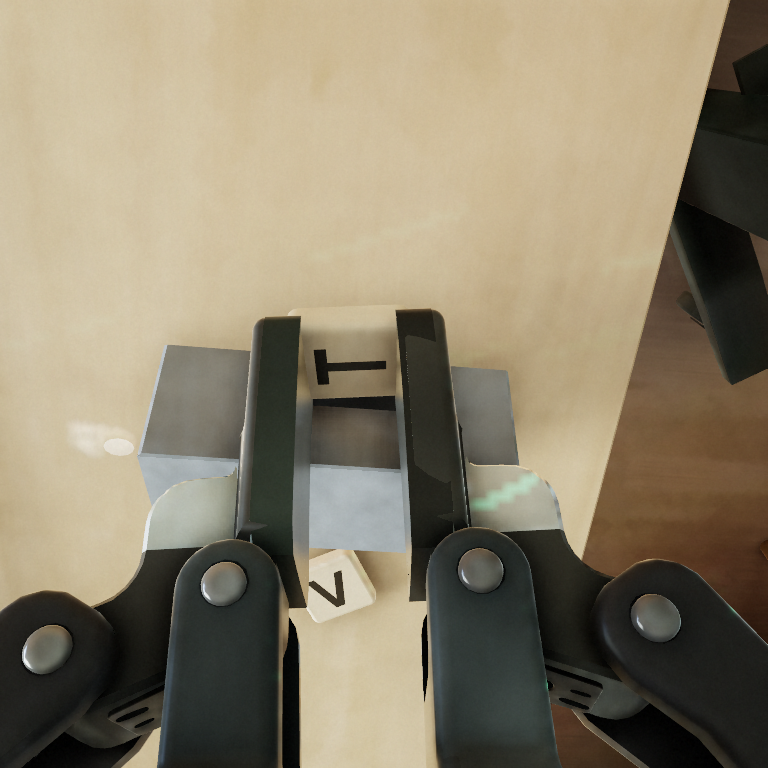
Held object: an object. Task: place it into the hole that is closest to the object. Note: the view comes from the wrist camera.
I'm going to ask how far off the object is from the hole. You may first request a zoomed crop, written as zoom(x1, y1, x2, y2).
zoom(240, 250, 510, 520)
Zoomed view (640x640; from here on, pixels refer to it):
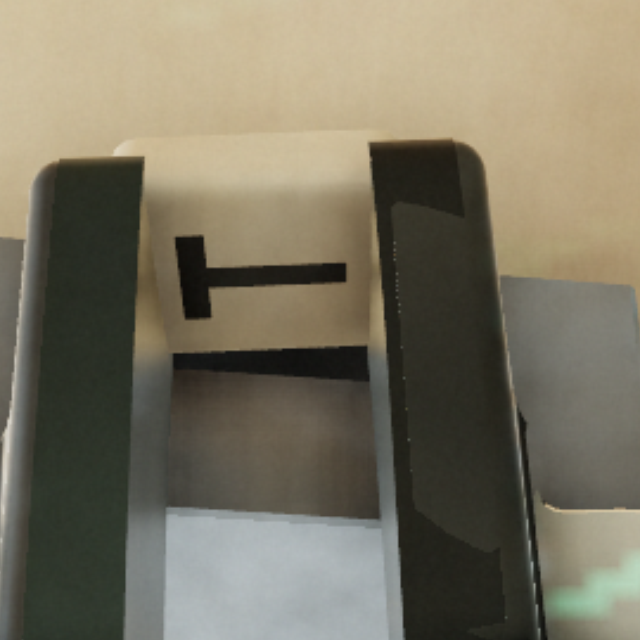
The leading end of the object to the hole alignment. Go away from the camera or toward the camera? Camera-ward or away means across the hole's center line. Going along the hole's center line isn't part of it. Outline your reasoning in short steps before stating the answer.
Leading end at (267, 331), hole at (247, 336)
Gap along the axis ≈ 6.9 mm
Pushed straight in, it lands at (260, 386)
Its miss has a component of 47.6 px toward the camera
Scale that way ≈ 10.62 px/mm
Offset = 47.6 / 10.62 = 4.5 mm
Final answer: away
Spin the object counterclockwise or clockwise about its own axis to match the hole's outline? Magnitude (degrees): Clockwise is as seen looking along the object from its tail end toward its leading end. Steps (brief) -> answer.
Across its leading end, its midline runs from (138, 337) to (396, 326)
Matched to the hole, that would run from (138, 331) to (397, 332)
So it's rolled about 3° counterclockwise
Final answer: 3° clockwise
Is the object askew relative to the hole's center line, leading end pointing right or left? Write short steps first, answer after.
Leading end at (267, 331)
10 mm back along its center line: (262, 243)
If it were straight, that would be at (279, 243)
The difference has a component of 17.1 px left
At about 14.78 px/mm, that's 17.1 / 14.78 = 1.2 mm
Its tail end leans asin(1.2 / 10) = 7° that way, so its leading end points right
Final answer: right
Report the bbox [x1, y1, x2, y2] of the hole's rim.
[102, 290, 387, 383]
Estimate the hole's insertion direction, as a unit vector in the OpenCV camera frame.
[-0.11, 0.60, 0.79]
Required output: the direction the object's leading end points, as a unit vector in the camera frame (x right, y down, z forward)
[0.00, 0.60, 0.80]
